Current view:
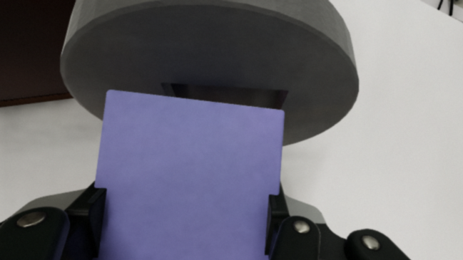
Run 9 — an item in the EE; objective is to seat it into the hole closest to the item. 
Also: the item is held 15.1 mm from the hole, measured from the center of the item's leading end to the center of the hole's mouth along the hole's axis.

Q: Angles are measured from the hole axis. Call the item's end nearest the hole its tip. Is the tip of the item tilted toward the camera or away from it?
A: toward
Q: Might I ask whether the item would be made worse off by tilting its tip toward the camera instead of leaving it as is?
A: Yes
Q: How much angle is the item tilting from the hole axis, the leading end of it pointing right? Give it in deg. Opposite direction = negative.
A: 4
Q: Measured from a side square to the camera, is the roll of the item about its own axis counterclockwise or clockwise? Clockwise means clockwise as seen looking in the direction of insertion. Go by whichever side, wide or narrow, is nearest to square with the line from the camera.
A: Counterclockwise
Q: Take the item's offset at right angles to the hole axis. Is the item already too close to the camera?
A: Yes
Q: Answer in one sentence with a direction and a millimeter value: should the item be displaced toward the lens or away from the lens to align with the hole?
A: It should be displaced 26.4 mm away from the lens.
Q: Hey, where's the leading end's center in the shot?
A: (209, 118)
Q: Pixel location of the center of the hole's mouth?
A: (227, 115)
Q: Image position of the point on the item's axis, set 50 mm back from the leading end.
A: (199, 227)
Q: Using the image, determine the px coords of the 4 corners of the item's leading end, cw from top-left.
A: (105, 88), (285, 109), (263, 134), (161, 124)
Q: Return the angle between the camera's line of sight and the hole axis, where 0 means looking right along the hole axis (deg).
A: 64°
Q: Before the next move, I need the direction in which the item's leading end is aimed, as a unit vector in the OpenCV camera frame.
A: [0.07, -0.99, 0.08]
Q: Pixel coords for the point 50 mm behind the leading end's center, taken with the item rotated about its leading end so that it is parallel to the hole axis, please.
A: (206, 230)
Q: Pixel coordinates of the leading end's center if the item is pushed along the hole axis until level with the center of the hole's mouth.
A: (210, 90)
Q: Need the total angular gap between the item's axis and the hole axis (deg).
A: 14°
